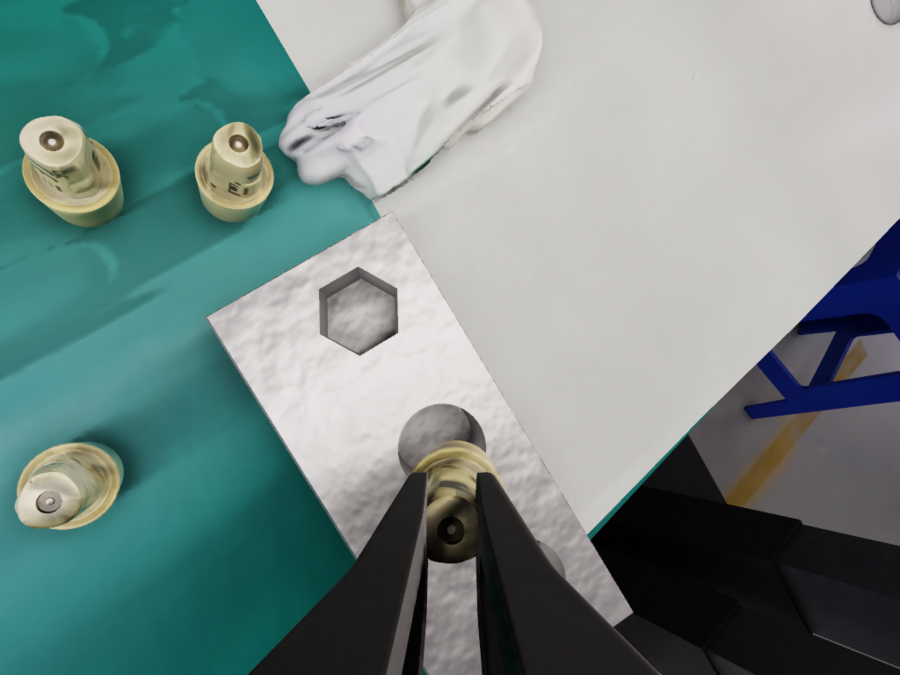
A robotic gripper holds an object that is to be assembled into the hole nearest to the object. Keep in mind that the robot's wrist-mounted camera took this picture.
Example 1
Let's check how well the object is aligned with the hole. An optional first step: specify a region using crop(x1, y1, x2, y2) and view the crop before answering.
crop(350, 380, 560, 590)
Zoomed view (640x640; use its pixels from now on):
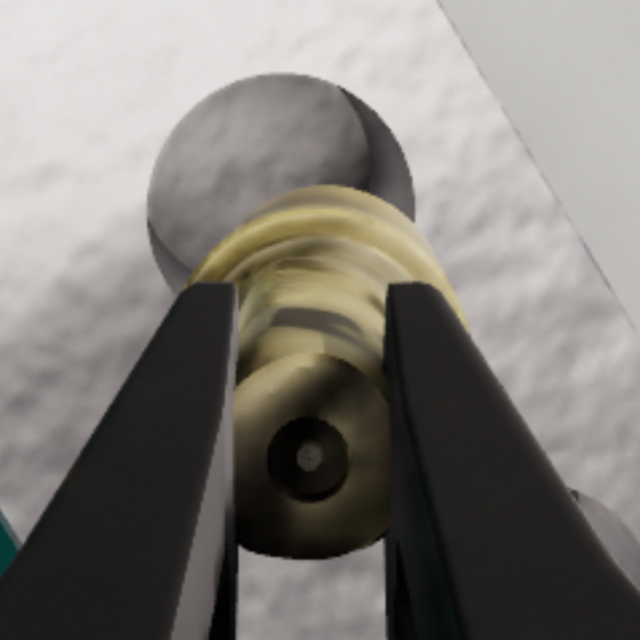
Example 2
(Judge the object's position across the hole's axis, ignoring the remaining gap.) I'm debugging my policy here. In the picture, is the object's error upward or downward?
Downward
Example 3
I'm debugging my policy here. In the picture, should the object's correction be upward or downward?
Upward
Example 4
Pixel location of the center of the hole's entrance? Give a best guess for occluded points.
(282, 209)
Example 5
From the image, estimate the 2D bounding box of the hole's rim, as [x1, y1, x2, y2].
[146, 72, 415, 347]
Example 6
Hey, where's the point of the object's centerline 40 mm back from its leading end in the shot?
(304, 458)
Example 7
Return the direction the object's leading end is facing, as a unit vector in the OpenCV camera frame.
[0.05, 0.03, 1.00]
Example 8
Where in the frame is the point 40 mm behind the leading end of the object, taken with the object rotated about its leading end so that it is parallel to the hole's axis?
(424, 457)
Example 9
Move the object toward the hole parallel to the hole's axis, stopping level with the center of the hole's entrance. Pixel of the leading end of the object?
(311, 277)
